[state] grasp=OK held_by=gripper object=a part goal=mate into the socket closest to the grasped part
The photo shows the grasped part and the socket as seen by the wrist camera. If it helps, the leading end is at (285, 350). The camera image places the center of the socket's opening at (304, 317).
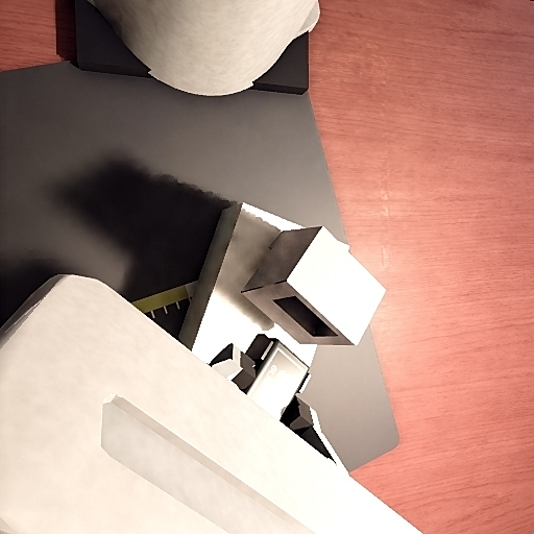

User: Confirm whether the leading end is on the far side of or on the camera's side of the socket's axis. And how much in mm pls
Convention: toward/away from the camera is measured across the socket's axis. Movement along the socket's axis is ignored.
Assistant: 0 mm

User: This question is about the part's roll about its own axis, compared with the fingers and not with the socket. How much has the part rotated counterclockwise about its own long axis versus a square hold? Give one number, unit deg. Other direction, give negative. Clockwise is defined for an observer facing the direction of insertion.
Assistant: -2
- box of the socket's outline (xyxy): [272, 295, 339, 336]
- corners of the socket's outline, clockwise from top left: (272, 300), (295, 295), (339, 336), (312, 336)
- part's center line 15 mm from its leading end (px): (270, 375)
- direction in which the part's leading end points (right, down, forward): [0.52, -0.73, 0.44]
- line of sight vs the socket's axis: 68°
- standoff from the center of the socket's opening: 21 mm
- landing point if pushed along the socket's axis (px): (304, 318)
